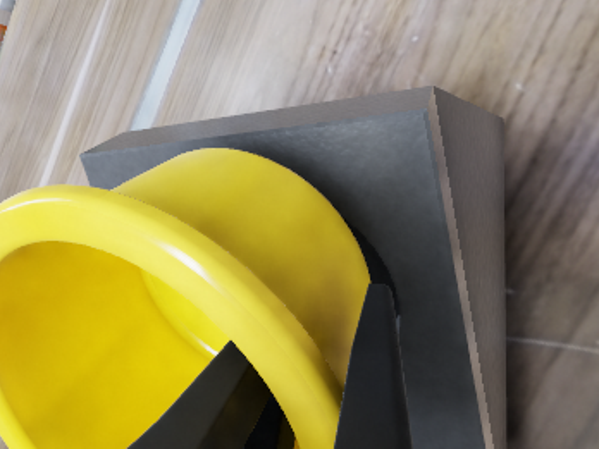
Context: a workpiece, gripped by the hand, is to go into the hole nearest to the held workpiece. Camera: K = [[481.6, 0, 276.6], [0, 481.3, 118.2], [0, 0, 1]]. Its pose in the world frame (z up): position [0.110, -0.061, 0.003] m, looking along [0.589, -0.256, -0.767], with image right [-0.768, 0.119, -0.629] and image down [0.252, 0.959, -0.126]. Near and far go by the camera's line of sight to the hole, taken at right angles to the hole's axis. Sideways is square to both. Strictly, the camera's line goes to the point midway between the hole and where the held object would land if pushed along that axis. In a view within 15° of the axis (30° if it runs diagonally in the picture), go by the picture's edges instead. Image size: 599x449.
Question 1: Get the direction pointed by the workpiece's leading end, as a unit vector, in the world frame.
[0.12, -0.47, -0.88]
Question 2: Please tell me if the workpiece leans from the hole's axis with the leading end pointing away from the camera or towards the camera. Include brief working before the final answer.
If it were straight, the workpiece would be seen about 43° from end-on
It's seen about 45° from end-on
Its back end leans 45 - 43 = 2° away from the camera, so its leading end points towards the camera
Final answer: Towards
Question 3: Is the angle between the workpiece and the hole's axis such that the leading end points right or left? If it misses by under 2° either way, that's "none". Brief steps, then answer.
Leading end at x=244, y=267
30 mm back along its center line: x=177, y=351
If it were straight, that would be at x=184, y=352
The difference has a component of 7.2 px left
At about 4.94 px/mm, that's 7.2 / 4.94 = 1.5 mm
Its back end leans asin(1.5 / 30) = 3° that way, so its leading end points right
Final answer: Right
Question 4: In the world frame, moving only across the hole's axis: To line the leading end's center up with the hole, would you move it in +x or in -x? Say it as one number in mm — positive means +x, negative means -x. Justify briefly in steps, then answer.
Move right ≈ 11.7 mm, along [-0.60, 0.64, -0.48]
Move away from the camera ≈ 14.9 mm, along [0.78, 0.60, -0.17]
x: 11.7 × -0.6 + 14.9 × 0.78 = 4.6 mm
Final answer: 4.6
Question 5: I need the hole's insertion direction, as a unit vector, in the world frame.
[0.18, -0.47, -0.86]
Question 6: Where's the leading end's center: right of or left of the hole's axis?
Left
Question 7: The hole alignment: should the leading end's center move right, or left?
Right
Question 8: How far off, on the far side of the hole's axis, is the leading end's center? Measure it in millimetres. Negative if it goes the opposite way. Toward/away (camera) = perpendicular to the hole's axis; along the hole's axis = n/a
-14.9
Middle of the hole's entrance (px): x=277, y=296
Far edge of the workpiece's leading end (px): x=202, y=341
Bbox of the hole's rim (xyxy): [173, 187, 399, 393]
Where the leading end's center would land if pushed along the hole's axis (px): x=264, y=238
